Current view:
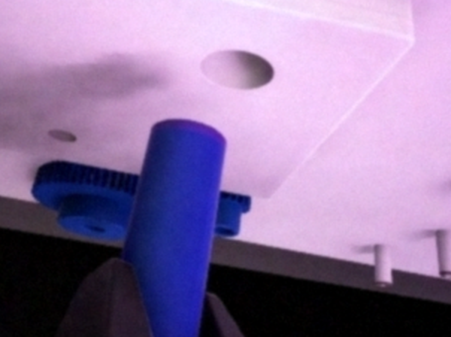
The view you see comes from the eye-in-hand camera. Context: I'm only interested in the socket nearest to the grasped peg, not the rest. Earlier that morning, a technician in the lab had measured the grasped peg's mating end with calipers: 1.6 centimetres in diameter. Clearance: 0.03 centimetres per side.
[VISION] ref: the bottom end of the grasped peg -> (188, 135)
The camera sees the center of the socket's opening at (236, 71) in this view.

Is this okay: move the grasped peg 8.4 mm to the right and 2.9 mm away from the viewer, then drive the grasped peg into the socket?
Yes. It's already straight, so go ahead.
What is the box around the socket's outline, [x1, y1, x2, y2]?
[200, 50, 273, 90]
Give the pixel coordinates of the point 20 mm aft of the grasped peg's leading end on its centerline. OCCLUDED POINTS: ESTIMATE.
(170, 231)
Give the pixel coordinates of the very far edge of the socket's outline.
(233, 89)
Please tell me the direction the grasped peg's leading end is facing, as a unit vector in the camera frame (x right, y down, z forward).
[0.18, -0.84, 0.52]
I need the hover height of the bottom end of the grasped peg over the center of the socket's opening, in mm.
18.9
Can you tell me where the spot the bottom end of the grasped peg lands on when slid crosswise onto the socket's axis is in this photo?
(228, 146)
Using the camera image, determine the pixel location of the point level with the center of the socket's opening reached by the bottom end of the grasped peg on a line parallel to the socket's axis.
(200, 59)
